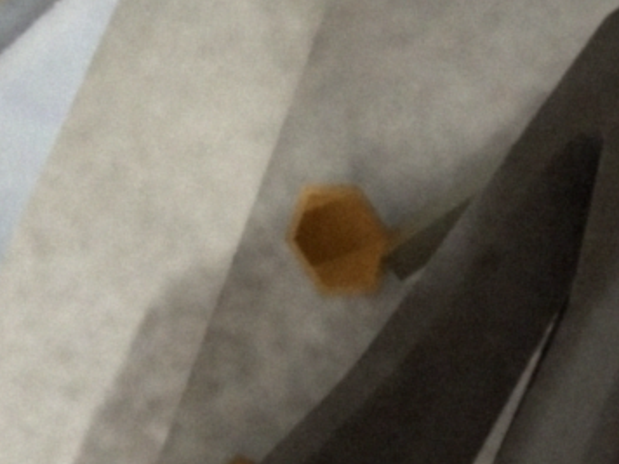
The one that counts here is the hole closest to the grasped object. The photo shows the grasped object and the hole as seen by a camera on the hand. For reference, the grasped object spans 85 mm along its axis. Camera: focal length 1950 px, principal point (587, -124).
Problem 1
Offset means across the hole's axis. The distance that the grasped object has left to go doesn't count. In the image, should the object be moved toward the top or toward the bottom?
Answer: Top
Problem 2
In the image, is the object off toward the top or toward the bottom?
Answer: Bottom
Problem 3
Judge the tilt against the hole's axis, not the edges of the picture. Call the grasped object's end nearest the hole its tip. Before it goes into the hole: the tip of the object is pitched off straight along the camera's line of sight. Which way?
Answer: Toward the lens
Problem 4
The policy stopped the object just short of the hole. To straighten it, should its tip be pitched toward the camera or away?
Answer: Its tip should be pitched away from the camera.
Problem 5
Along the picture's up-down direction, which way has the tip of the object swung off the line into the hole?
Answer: Downward
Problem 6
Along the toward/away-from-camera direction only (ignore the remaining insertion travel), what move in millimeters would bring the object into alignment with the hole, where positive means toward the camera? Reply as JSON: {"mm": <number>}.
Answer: {"mm": 5.4}
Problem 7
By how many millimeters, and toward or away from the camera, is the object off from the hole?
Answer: 5.4 mm away from the camera.
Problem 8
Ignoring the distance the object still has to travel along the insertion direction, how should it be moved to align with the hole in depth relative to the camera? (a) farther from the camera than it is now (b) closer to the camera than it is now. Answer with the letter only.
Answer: b
